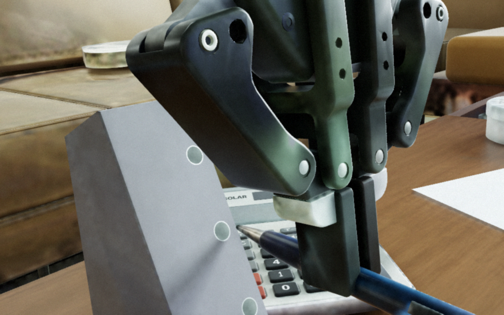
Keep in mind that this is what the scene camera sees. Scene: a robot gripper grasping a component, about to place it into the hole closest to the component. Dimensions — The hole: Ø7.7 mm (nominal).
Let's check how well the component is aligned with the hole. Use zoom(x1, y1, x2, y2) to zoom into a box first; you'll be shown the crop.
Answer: zoom(200, 170, 310, 280)
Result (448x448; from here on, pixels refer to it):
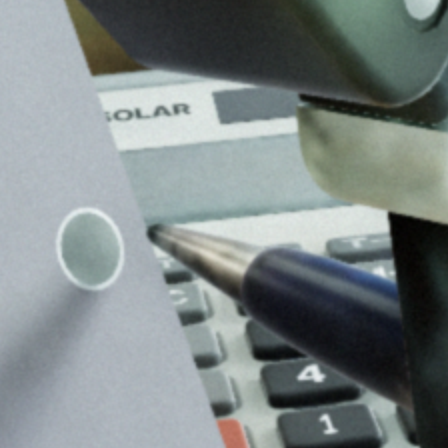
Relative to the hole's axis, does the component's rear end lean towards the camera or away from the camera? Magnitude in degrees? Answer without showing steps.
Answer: away, 0.9 deg
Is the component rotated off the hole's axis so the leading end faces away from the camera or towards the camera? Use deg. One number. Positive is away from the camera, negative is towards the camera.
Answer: -0.9
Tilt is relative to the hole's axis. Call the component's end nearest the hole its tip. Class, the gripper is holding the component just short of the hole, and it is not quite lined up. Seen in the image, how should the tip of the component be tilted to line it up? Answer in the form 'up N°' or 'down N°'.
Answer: down 27.5°
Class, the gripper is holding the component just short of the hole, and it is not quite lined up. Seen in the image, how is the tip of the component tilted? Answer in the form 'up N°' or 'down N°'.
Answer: up 27.5°
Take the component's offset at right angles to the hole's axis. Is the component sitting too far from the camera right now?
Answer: Yes
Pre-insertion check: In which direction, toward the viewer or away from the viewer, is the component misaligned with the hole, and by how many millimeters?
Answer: Away from the viewer, 6.4 mm
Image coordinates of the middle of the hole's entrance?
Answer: [90, 248]
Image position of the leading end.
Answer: [150, 230]
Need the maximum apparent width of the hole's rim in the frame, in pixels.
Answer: 74 px
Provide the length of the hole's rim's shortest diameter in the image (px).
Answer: 58 px
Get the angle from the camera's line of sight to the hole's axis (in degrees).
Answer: 37.7 deg
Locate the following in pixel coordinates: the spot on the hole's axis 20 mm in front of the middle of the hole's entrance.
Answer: [211, 215]
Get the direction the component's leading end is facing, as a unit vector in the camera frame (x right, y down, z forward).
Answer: [-0.69, -0.21, 0.69]
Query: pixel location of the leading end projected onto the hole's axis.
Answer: [105, 244]
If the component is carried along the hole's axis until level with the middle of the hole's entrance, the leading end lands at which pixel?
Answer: [135, 234]
